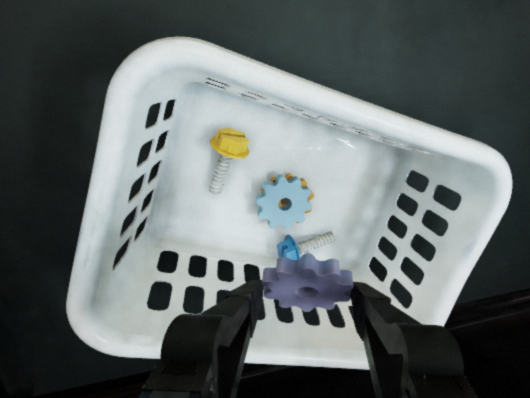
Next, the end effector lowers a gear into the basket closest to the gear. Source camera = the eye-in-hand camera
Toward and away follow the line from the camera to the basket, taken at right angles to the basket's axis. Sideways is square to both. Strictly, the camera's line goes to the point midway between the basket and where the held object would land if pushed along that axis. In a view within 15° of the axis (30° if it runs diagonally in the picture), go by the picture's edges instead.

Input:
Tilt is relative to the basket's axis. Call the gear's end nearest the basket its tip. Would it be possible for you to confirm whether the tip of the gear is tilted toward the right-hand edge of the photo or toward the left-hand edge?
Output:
It is tilted toward the right-hand edge.
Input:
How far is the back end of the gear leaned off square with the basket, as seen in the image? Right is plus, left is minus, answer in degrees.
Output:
-23°
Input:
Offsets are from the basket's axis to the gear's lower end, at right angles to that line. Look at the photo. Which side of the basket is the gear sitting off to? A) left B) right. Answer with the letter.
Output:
A
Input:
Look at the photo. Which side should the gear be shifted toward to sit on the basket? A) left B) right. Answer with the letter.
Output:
B
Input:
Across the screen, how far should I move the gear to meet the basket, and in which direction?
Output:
12 mm to the right
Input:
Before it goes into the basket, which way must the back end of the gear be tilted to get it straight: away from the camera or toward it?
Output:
The back end must be tilted 18° toward the camera.
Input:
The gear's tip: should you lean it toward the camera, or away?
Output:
away
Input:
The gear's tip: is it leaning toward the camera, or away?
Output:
toward
